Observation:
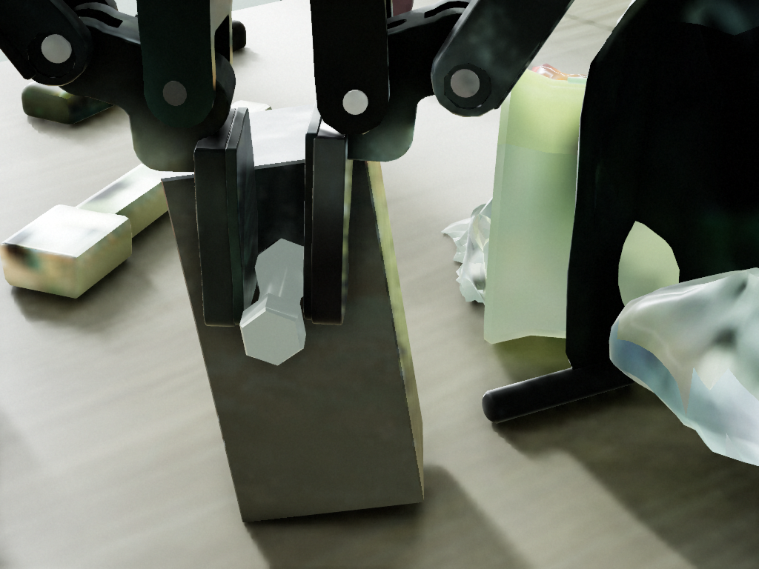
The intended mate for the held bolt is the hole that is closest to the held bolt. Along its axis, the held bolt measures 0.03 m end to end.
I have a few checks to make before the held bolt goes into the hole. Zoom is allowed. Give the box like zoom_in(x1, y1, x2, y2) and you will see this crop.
zoom_in(240, 210, 420, 390)
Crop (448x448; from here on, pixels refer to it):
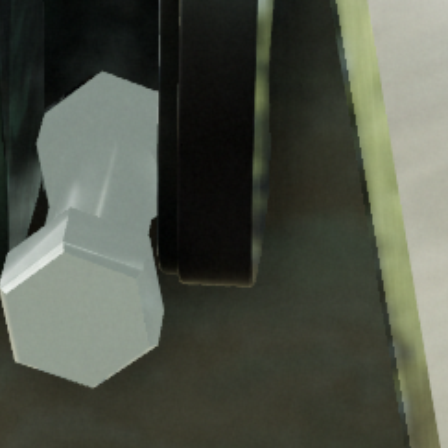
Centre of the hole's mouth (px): [106, 148]
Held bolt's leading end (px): [116, 137]
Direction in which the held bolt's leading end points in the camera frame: [0.03, -0.44, 0.90]
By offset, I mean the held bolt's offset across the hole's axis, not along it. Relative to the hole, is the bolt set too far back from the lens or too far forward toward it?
Too far forward toward the lens, 1.9 mm.
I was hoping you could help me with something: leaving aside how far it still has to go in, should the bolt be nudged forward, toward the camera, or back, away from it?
back
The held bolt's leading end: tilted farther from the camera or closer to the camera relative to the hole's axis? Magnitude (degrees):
Farther, 1°
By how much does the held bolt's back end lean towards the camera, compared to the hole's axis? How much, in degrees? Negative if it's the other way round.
1
